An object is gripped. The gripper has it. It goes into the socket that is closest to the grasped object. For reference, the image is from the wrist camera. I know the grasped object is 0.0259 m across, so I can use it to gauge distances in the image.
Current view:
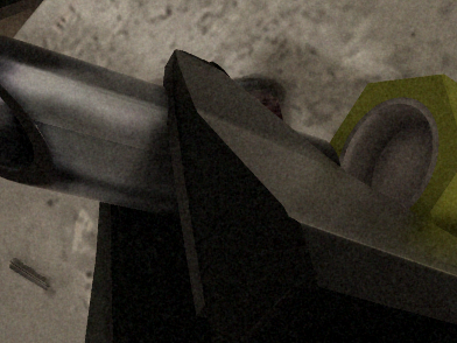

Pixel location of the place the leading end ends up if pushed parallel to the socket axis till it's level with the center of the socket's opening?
x=321, y=195
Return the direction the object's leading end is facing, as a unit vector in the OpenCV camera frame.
[0.71, 0.21, 0.68]
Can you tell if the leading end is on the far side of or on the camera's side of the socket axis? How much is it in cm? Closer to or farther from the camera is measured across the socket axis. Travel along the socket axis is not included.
1.5 cm to the far side
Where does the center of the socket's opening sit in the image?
x=384, y=159
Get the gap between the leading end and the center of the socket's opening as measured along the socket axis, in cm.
0.6
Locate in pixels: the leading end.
x=304, y=188
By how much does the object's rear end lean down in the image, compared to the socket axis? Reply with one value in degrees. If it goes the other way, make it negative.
6
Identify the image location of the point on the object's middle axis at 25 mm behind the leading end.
x=220, y=166
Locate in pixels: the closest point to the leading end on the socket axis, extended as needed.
x=368, y=151
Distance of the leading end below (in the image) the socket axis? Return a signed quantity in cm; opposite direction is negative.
1.4
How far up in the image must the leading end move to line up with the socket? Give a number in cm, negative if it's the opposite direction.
1.4
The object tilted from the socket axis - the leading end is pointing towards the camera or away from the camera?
Away
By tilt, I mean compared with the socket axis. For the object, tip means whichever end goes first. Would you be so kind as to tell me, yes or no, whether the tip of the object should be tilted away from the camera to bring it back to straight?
No
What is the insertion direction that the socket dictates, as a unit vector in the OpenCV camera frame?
[0.69, 0.31, 0.65]
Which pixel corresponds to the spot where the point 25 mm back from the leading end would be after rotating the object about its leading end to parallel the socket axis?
x=223, y=155
